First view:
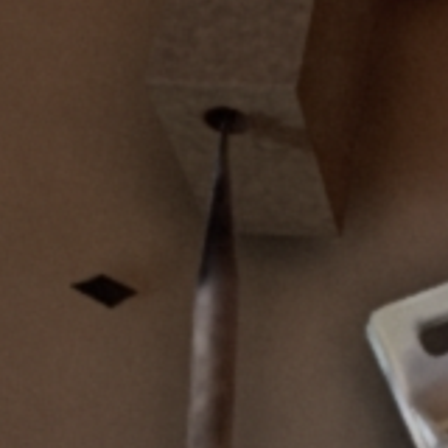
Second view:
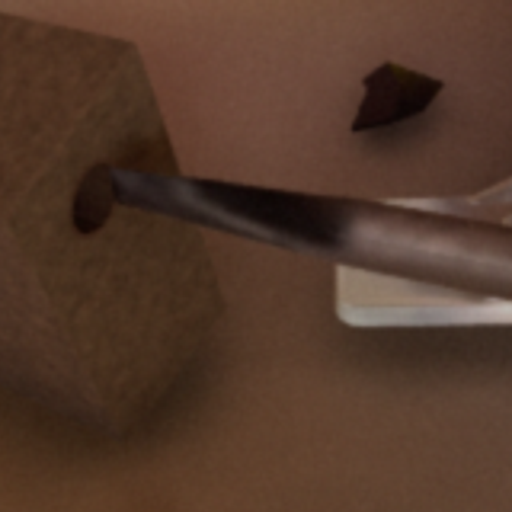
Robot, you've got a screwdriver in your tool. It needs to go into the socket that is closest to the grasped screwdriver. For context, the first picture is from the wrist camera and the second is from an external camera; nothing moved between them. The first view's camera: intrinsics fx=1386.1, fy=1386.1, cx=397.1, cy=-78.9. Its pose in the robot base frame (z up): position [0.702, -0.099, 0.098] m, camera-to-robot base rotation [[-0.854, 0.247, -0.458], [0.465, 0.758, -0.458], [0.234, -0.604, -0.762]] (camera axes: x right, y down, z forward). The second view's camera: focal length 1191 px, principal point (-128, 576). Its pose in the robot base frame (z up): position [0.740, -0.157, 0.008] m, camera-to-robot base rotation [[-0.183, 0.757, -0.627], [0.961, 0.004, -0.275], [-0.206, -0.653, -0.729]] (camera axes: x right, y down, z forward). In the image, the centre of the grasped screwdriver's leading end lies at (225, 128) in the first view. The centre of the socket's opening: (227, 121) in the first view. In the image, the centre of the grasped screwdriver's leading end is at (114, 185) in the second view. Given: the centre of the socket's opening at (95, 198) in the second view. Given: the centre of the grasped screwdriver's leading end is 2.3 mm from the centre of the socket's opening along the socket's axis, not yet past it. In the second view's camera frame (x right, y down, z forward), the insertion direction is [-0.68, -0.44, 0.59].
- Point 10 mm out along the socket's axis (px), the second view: (194, 231)
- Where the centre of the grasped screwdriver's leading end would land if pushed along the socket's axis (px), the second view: (92, 178)
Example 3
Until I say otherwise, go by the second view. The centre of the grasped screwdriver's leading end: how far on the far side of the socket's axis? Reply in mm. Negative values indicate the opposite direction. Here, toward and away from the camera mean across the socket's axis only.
-1.4
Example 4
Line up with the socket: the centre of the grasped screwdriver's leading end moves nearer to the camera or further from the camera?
Further
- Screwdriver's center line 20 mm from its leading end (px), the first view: (217, 290)
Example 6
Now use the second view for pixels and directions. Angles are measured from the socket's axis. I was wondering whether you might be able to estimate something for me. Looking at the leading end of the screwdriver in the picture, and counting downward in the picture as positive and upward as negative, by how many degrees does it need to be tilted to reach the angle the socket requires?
-5°
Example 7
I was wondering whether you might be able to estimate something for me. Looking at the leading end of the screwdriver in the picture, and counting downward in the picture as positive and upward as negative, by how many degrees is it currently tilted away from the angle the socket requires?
+5°
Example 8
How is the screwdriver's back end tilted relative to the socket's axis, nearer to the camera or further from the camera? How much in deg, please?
7° further
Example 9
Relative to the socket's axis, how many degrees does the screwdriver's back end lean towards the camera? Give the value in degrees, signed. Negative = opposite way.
-7
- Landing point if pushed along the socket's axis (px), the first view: (228, 112)
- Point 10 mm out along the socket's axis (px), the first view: (210, 194)
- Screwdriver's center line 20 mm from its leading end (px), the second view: (355, 233)
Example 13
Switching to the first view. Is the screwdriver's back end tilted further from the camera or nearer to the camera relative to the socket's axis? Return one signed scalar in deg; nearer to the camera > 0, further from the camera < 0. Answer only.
-1
